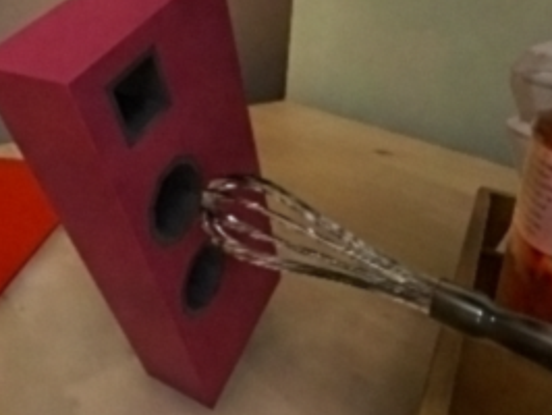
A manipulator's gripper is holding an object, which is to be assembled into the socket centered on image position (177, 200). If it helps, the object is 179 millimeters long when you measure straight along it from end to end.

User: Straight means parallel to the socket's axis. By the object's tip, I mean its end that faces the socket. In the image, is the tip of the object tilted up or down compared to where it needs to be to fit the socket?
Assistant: up

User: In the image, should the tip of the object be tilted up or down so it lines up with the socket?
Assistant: down

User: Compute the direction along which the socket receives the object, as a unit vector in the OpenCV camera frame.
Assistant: [-0.85, -0.17, 0.49]

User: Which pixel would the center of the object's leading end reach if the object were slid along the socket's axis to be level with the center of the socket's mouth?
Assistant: (155, 182)

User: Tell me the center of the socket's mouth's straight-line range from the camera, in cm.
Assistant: 14.7 cm

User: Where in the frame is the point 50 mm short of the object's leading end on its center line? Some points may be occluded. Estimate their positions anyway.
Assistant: (408, 284)

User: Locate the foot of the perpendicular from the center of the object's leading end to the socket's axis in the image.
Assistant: (225, 216)

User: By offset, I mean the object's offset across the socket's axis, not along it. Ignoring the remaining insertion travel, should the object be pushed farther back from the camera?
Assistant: Yes.

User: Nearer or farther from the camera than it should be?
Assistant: nearer

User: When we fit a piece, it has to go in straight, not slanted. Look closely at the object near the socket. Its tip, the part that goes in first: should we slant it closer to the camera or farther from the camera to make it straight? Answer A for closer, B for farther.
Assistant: A

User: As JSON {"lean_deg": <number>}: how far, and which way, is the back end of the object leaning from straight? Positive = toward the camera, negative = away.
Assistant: {"lean_deg": 2}

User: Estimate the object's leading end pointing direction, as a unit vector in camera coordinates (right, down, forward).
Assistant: [-0.81, -0.24, 0.53]

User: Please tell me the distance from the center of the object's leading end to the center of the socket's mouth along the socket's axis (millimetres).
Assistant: 15.7 mm
